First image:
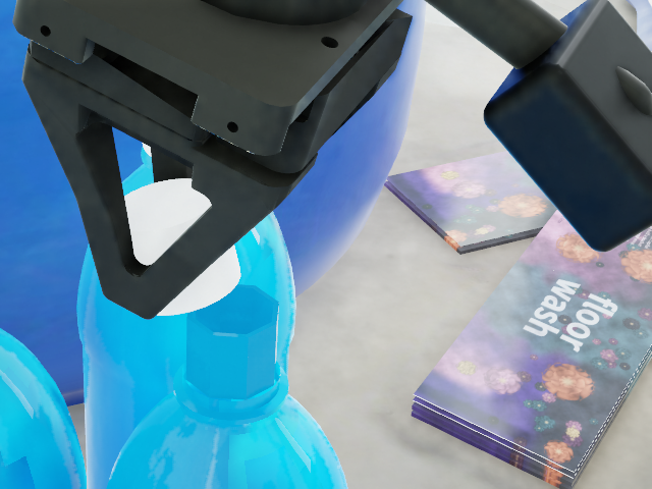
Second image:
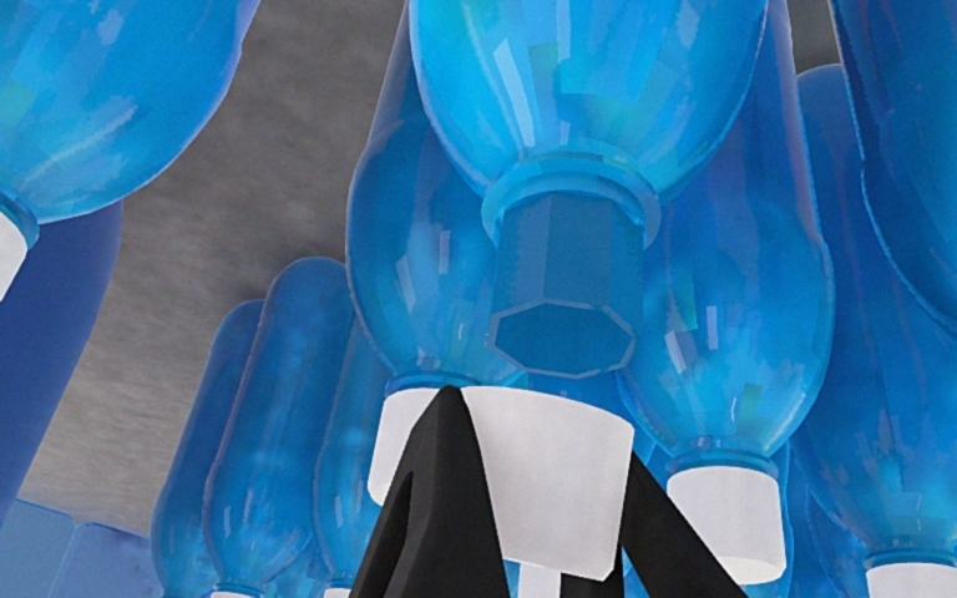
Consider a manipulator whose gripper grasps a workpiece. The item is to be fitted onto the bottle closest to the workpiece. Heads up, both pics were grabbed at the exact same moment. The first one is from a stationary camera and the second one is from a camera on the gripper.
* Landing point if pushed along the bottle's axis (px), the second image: [545, 378]
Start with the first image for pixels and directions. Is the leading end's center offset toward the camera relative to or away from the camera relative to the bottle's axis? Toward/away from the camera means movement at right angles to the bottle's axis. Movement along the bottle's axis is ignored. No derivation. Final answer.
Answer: Away
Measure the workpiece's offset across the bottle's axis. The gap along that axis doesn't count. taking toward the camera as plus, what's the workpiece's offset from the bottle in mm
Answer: -1.6 mm
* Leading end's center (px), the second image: [542, 413]
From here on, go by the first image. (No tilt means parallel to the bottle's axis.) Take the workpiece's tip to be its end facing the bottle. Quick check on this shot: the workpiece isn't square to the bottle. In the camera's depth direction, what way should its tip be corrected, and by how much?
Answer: Away from the camera, 6.2°
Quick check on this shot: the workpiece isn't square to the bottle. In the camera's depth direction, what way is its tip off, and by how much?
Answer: Toward the camera, 6.2°
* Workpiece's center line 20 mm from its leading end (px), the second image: [519, 534]
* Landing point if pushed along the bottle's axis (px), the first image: [183, 305]
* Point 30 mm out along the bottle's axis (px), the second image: [549, 529]
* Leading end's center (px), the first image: [183, 284]
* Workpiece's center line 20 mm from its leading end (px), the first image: [166, 218]
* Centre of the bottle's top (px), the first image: [233, 309]
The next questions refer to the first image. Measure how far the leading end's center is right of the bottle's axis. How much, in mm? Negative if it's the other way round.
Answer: -13.2
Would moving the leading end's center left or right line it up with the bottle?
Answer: Right
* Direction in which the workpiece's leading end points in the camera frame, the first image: [0.19, 0.87, 0.46]
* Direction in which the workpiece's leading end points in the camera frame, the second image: [0.22, -0.92, 0.32]
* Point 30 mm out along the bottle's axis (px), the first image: [236, 214]
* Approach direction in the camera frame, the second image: [0.12, -0.83, 0.54]
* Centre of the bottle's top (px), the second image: [561, 341]
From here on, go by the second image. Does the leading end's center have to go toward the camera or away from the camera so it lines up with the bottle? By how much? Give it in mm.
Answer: Toward, 13.1 mm
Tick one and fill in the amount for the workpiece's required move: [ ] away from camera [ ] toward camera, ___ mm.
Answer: Toward camera, 13.1 mm
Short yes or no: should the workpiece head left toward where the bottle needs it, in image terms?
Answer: No
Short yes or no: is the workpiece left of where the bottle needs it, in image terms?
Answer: Yes
